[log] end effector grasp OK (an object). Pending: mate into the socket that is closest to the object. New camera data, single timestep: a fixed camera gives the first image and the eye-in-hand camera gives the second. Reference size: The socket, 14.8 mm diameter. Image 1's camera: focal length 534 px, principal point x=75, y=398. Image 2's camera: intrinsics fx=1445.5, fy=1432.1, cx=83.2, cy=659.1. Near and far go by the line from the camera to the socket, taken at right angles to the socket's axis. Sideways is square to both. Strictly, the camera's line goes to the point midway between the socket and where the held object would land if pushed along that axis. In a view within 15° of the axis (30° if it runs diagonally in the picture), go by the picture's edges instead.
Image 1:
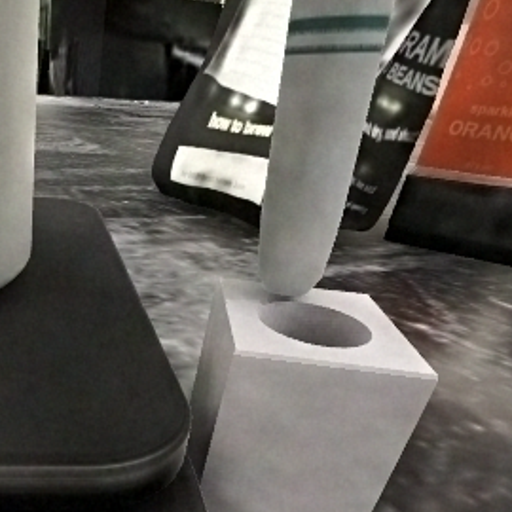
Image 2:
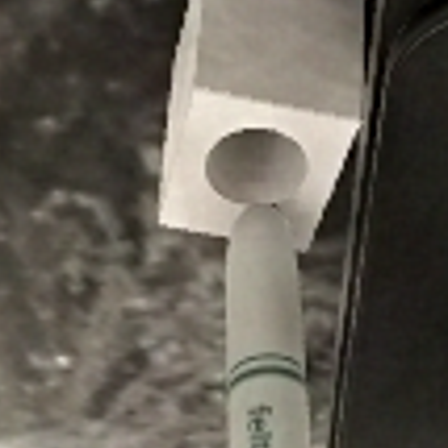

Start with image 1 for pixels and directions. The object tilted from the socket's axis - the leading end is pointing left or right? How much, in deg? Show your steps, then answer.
Leading end at x=285, y=292
30 mm back along its center line: x=331, y=51
If it were straight, that would be at x=356, y=52
The difference has a component of 23.9 px left
At about 9.01 px/mm, that's 23.9 / 9.01 = 2.7 mm
Its rear end leans asin(2.7 / 30) = 5° that way, so its leading end points right
Answer: right, 5°
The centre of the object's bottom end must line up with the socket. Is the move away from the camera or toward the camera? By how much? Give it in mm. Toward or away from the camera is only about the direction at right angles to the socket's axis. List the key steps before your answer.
Image 1: leading end at x=285, y=292, socket at x=313, y=322
Image 2: leading end at x=259, y=216, socket at x=256, y=168
Let g be the gap along the axis, d the offset away from image 1's camera, and s the offset to the right in image 1
s ≈ -4.8 mm
In image 1 it looks 3.3 mm out along the axis: 0.94 g + 0.35 d + 0.01 s = 3.3
In image 2 it looks 0.9 mm across the axis (right is positive): -0.48 d - 0.88 s = 0.9
Solving: g = 1.0 mm, d = 6.9 mm
Answer: toward, 6.9 mm
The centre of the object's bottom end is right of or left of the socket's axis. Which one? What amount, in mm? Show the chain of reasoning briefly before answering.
Leading end at x=285, y=292, socket at x=313, y=322
Gap along the axis ≈ 1.0 mm
Pushed straight in, it lands at x=283, y=299
Its miss has a component of 35.6 px left
Scale that way ≈ 7.43 px/mm
Offset = 35.6 / 7.43 = 4.8 mm
Answer: left, 4.8 mm
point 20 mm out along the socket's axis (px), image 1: x=366, y=165
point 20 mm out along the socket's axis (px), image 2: x=248, y=273
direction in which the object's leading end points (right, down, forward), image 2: [0.02, -0.90, 0.44]
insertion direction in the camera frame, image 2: [0.10, -0.89, 0.45]
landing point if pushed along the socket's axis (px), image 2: x=259, y=210
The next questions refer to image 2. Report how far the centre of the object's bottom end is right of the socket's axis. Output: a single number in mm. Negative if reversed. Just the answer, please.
0.9
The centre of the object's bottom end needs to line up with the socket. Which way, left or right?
left
